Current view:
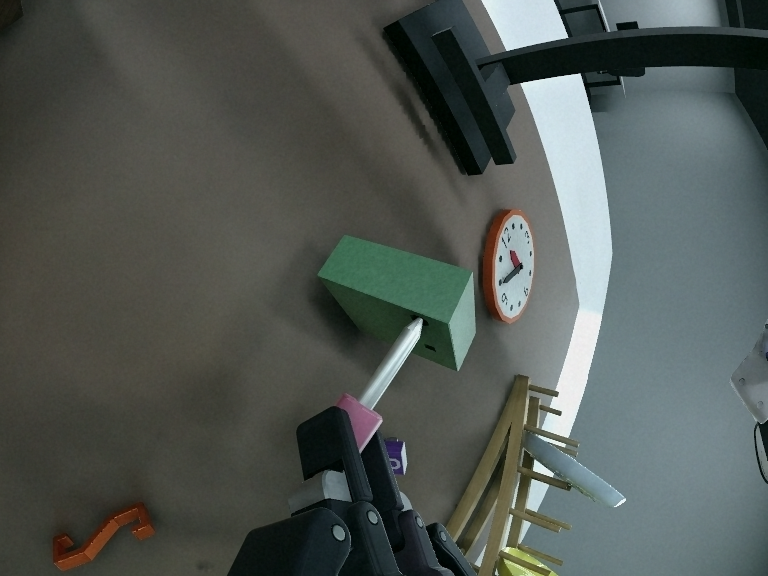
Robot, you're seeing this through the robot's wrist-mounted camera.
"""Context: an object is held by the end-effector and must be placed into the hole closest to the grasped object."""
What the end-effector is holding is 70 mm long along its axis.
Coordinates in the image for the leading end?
(420, 318)

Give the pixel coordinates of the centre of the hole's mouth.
(419, 320)

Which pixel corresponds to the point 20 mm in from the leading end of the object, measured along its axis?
(394, 359)

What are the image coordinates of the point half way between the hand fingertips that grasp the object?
(338, 428)

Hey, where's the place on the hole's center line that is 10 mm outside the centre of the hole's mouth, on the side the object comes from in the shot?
(409, 340)

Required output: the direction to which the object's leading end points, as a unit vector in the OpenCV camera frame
[0.55, -0.79, 0.27]

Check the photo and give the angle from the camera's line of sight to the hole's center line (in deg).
71

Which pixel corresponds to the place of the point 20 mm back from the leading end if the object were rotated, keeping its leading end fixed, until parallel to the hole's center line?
(398, 360)

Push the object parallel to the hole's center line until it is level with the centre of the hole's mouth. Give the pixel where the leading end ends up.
(422, 316)

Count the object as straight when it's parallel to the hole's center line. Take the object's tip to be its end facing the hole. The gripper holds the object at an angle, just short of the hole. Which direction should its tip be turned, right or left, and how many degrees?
Left, 5 degrees

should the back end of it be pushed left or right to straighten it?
right

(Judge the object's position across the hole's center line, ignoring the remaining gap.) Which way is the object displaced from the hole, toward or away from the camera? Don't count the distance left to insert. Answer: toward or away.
toward

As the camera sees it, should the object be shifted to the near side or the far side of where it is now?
the far side
